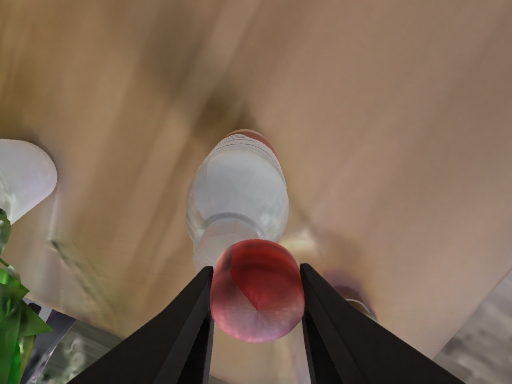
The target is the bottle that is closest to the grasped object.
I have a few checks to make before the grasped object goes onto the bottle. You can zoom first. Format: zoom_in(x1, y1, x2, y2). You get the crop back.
zoom_in(160, 174, 370, 384)
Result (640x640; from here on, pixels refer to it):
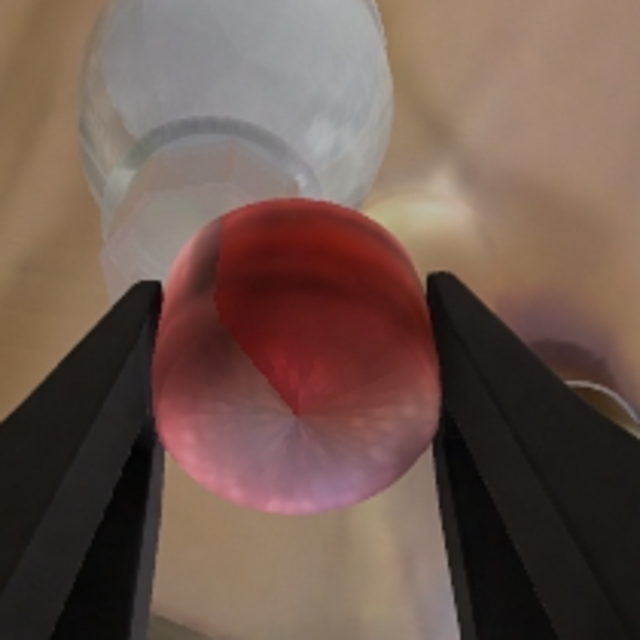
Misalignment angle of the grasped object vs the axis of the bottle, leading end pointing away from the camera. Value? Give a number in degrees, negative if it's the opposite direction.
-8
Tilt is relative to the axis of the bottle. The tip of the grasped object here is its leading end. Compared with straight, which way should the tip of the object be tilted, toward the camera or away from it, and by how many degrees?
Away from the camera, 8°
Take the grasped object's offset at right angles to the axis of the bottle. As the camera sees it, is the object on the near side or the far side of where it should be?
the far side
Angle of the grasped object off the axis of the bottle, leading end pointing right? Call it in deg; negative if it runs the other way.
-2
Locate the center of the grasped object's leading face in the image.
[295, 309]
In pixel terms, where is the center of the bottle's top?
[204, 277]
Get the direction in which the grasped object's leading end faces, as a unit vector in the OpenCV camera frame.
[-0.02, -0.42, 0.91]
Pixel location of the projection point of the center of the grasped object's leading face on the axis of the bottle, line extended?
[201, 296]
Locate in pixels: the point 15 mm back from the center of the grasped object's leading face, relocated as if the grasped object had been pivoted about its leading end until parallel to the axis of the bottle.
[295, 386]
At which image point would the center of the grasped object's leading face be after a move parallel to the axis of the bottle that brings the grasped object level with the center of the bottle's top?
[294, 290]
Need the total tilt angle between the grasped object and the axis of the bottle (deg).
8 deg
